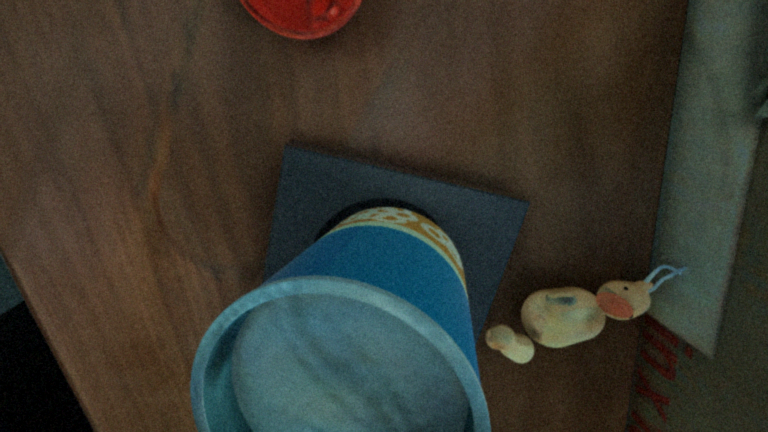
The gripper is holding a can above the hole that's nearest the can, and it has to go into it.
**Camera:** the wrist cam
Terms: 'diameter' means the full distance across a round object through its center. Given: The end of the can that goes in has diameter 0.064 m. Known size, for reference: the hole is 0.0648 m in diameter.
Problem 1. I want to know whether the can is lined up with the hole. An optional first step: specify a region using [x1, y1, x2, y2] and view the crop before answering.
[130, 12, 550, 432]
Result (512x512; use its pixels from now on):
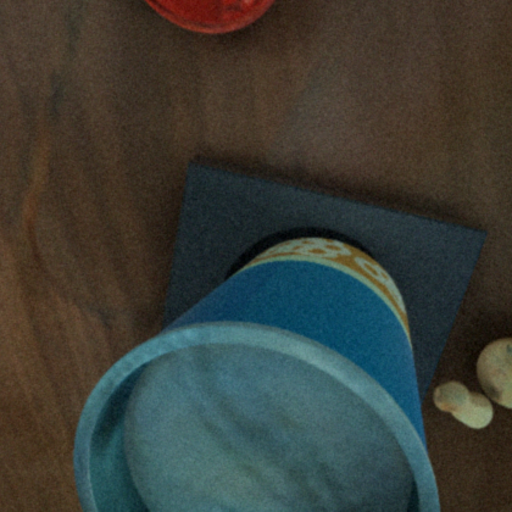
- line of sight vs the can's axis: 25°

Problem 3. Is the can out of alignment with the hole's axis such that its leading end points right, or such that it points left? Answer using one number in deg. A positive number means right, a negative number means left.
+14

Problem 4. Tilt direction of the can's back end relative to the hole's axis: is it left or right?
left
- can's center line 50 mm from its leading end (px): [281, 409]
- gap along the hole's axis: 10 mm
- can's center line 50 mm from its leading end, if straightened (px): [338, 428]
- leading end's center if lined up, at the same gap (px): [308, 323]
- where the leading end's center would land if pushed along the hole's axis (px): [312, 313]

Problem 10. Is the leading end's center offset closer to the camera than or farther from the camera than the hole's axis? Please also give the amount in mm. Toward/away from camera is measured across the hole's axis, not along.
farther, 2 mm
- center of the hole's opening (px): [305, 310]
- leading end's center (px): [314, 326]
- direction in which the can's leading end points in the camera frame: [0.17, -0.21, 0.96]
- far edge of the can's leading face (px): [329, 407]

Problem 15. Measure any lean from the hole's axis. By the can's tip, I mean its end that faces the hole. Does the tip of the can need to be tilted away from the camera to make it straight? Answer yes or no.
no

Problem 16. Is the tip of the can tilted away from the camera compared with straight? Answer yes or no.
yes
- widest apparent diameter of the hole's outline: 174 px
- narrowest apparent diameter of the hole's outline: 156 px
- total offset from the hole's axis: 3 mm
